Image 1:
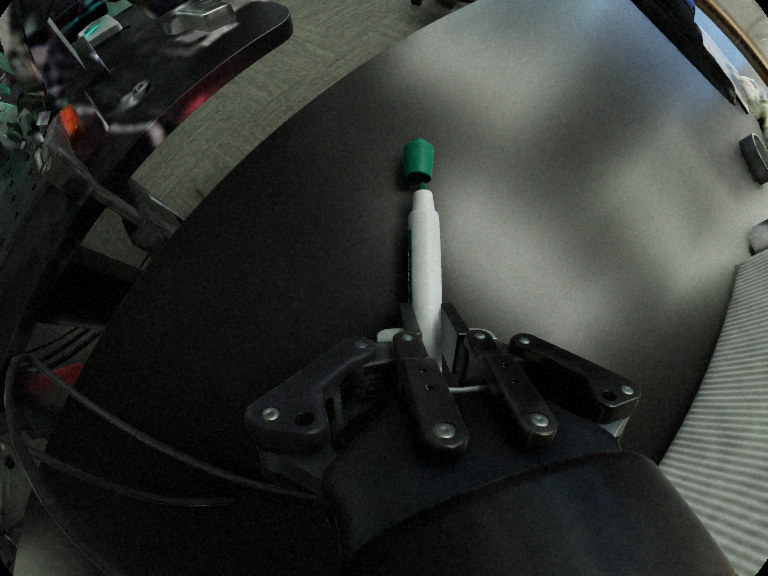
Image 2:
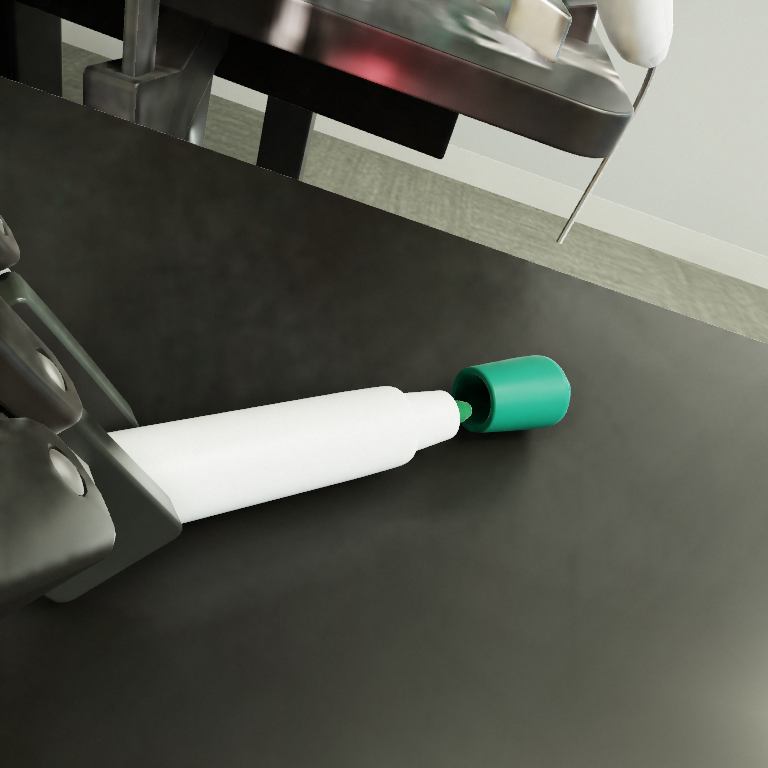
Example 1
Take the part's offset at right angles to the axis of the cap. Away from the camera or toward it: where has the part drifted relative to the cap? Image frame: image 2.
Toward it

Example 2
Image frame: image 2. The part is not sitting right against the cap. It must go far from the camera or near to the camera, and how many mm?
Far from the camera, by 2.5 mm.

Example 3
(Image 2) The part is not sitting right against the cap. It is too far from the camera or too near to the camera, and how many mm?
Too near to the camera, by 2.5 mm.

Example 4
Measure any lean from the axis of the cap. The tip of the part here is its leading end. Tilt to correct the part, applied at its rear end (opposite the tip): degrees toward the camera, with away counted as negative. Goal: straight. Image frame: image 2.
-4°

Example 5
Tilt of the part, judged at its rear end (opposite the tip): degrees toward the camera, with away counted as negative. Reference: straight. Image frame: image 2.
4°

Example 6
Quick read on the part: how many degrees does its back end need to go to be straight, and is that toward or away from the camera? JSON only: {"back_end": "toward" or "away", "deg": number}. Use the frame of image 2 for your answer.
{"back_end": "away", "deg": 4}

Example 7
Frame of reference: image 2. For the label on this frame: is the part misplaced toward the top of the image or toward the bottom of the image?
Bottom

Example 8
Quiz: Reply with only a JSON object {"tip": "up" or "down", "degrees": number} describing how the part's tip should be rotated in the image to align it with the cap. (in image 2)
{"tip": "down", "degrees": 3}

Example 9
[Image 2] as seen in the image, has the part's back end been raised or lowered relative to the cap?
it's been lowered.
